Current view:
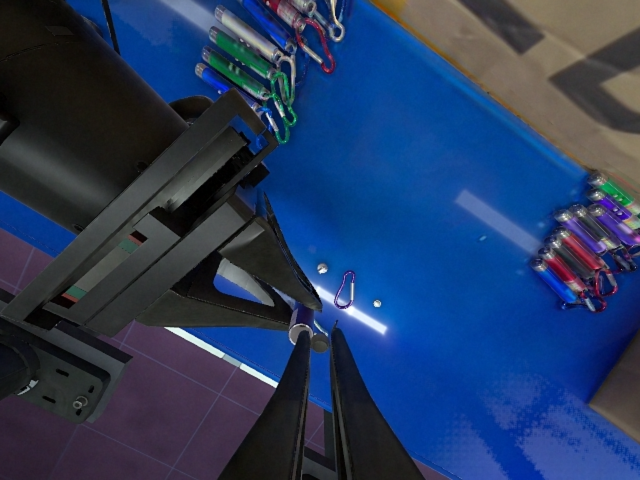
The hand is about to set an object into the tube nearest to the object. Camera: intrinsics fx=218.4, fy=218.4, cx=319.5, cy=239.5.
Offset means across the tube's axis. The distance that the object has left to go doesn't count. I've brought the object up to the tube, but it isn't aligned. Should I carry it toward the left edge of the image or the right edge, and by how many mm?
The left edge, 9.3 mm

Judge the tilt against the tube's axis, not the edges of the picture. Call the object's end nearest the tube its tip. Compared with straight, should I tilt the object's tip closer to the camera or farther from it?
Farther from the camera.

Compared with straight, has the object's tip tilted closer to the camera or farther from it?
Closer to the camera.

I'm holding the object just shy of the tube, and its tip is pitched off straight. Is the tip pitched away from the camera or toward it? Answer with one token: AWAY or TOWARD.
TOWARD

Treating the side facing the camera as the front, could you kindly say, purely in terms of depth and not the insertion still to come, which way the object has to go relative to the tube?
Toward the back

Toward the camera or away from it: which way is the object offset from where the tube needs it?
Toward

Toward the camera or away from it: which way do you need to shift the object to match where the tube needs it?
Away
